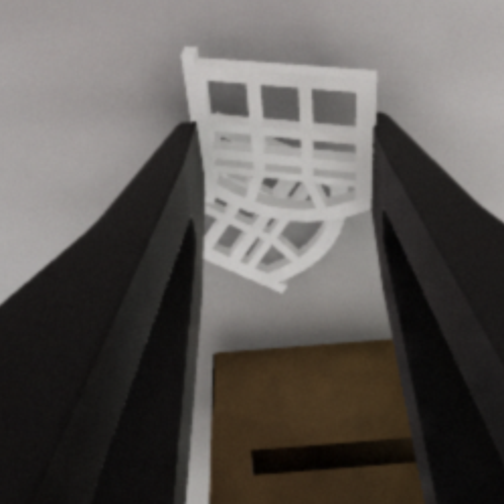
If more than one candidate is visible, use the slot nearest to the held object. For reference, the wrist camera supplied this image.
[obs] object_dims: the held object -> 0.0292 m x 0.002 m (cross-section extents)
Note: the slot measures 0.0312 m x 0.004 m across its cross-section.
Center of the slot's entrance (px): (340, 455)
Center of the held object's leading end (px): (287, 215)
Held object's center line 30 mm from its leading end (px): (278, 81)
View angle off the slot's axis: 32°
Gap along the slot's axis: 40.3 mm
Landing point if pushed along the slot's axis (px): (297, 381)

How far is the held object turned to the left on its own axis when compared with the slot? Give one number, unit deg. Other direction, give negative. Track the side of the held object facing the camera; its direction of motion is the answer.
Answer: 13

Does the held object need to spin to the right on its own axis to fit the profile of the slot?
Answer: Yes

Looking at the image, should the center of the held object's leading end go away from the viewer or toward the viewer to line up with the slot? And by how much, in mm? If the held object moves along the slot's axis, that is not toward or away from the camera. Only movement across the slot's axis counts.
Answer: Toward, 13.3 mm

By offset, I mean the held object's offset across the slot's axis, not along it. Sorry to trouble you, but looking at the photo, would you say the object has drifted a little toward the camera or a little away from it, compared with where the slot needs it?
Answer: away

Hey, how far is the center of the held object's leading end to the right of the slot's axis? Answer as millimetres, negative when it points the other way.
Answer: -7.3

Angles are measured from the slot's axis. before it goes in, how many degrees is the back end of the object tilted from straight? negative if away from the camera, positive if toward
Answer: +8°

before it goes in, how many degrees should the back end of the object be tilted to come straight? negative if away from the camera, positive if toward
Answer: -8°

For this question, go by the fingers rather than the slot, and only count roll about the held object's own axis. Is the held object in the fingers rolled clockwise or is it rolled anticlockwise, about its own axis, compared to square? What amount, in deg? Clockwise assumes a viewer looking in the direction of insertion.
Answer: Clockwise, 11°
